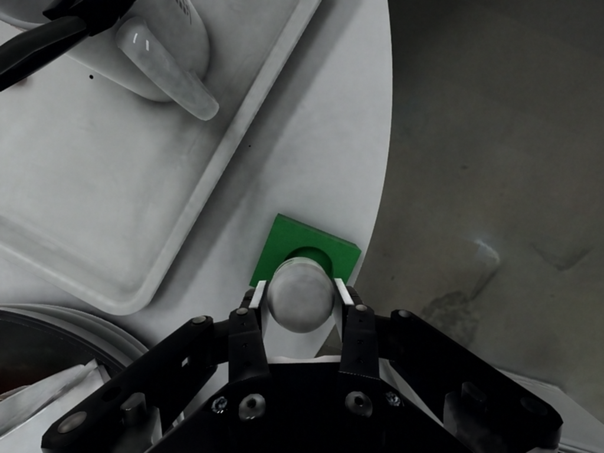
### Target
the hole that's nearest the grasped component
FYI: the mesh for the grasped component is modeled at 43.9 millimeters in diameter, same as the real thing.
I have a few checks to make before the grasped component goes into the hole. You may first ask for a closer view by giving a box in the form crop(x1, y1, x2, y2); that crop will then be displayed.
crop(180, 243, 390, 453)
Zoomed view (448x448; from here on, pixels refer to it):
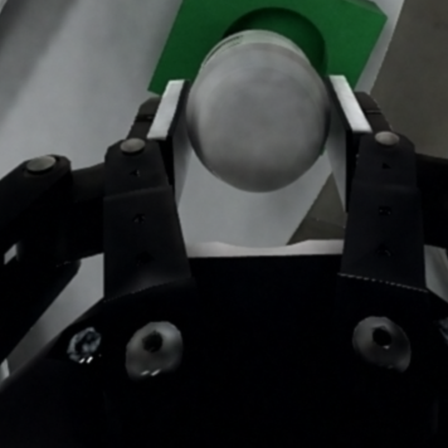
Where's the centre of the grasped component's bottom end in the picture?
[256, 89]
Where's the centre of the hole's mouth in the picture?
[272, 60]
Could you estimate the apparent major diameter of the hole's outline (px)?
111
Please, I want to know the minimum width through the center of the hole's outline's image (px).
105
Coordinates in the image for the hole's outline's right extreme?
[328, 57]
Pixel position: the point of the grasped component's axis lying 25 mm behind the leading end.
[257, 100]
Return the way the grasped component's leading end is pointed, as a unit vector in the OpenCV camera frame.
[-0.02, 0.11, 0.99]
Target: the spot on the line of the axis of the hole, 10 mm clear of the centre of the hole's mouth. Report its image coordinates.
[273, 70]
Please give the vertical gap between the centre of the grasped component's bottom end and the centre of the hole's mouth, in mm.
24.1
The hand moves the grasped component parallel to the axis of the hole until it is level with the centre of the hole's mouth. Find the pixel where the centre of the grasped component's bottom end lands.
[256, 64]
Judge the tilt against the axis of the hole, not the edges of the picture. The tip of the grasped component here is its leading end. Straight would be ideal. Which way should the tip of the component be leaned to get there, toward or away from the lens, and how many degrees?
Toward the lens, 17.1°
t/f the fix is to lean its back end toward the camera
false
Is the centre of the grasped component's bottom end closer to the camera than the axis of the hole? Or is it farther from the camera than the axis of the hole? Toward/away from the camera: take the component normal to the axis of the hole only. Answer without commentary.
Farther
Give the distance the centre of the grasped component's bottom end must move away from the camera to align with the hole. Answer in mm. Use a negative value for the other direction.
-1.4
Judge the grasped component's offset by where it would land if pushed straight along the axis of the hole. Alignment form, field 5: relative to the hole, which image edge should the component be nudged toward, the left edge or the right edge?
Right edge
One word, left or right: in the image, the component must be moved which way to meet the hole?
right
